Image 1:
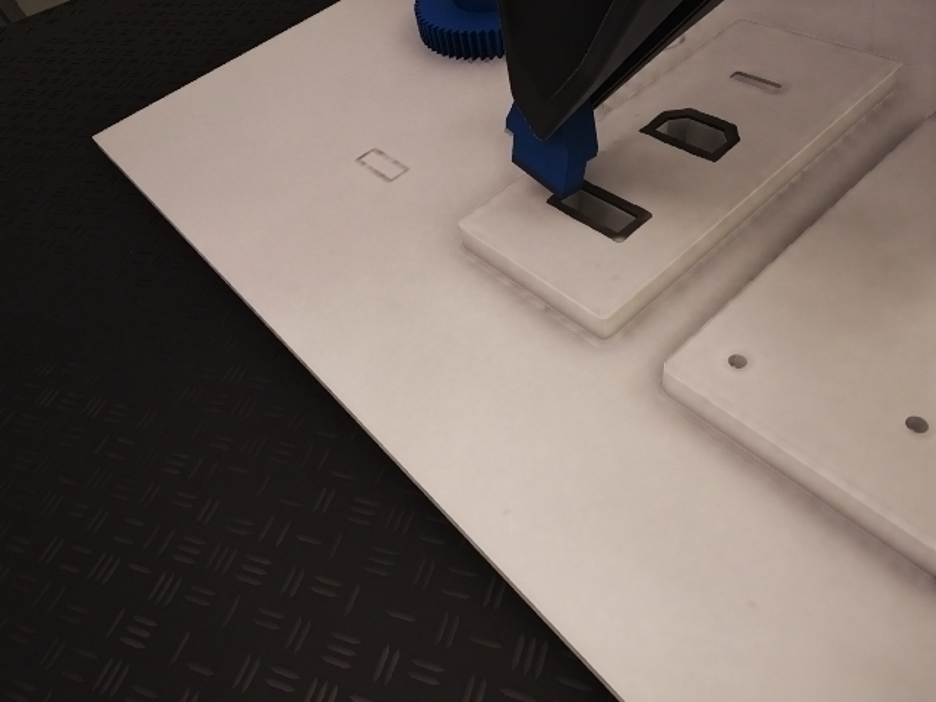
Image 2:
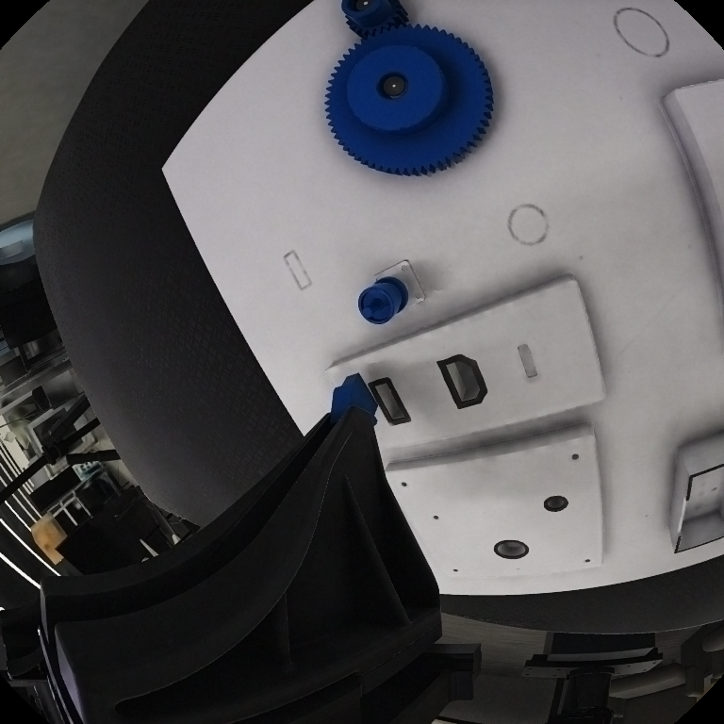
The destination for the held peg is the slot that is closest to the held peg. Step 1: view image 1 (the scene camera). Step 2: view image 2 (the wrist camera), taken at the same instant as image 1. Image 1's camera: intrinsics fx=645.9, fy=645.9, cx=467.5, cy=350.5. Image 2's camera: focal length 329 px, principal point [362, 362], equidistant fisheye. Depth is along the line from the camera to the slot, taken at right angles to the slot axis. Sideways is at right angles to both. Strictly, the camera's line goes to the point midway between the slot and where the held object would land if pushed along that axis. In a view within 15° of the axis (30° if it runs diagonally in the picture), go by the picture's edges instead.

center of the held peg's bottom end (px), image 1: [545, 175]
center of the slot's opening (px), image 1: [597, 207]
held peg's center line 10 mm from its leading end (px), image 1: [550, 139]
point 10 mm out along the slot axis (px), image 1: [596, 174]
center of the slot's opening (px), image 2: [389, 402]
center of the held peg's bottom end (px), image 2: [362, 391]
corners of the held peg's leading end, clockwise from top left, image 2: [346, 376], [358, 372], [378, 405], [365, 408]
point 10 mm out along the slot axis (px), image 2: [381, 414]
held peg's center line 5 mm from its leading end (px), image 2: [359, 398]
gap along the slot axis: 7 mm
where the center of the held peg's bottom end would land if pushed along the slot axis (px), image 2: [369, 383]
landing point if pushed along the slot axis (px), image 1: [548, 199]
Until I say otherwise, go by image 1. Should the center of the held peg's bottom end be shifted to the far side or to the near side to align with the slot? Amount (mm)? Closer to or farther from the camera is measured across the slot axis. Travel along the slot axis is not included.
near side, 5 mm
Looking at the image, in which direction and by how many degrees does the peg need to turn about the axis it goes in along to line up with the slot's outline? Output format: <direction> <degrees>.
counterclockwise 3.0
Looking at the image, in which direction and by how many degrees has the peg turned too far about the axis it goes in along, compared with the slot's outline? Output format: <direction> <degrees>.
clockwise 3.0
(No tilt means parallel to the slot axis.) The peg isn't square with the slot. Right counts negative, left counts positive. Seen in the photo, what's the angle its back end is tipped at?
-10.6°
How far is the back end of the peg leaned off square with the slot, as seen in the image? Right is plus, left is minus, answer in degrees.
10.6°
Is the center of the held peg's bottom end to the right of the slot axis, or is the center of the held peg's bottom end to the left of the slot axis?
left
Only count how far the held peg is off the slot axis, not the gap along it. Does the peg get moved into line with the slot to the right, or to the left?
right
